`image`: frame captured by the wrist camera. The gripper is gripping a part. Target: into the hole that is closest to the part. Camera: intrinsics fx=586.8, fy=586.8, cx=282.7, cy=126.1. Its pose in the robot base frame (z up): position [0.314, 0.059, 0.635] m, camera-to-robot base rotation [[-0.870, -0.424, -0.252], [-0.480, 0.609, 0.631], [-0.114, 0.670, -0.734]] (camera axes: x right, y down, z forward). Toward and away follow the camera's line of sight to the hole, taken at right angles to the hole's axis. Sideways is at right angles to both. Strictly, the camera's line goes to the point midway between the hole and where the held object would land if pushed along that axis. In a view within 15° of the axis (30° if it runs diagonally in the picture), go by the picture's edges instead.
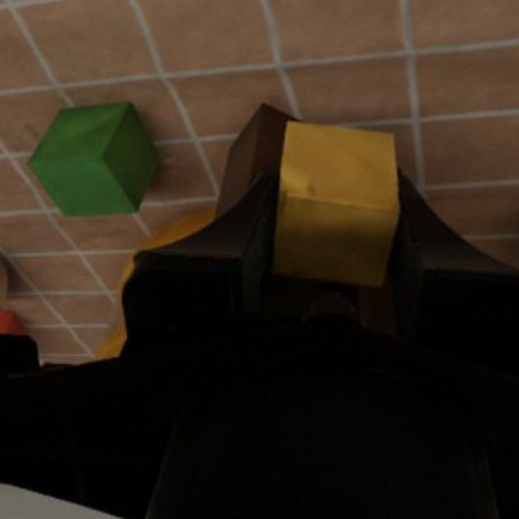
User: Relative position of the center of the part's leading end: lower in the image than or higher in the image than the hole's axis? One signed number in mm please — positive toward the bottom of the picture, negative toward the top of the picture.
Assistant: +0.1
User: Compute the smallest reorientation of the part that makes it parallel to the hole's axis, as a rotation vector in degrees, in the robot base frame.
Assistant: [-5, 0, -26]
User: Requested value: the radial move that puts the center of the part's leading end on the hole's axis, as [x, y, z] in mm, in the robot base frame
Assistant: [-0.1, 0.0, -0.3]
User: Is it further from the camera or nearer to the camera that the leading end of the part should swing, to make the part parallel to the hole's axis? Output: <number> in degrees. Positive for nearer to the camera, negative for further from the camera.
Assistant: +10.4
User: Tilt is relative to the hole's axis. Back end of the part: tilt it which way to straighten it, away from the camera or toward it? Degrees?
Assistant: Away from the camera, 10.4°
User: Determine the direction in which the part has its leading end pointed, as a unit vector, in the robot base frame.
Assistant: [-0.43, 0.90, 0.09]
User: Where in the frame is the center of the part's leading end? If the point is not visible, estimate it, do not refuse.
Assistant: [328, 239]
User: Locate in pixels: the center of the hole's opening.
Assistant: [314, 252]
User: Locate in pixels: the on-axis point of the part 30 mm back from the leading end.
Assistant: [339, 173]
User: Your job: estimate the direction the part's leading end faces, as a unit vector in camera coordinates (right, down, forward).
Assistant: [-0.07, 0.79, 0.61]
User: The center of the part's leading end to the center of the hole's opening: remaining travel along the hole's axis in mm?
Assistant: 9.4 mm
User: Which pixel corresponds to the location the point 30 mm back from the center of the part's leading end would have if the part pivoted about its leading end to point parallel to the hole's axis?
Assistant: [381, 191]
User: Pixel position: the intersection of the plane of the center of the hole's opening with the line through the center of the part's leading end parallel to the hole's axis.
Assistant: [313, 253]
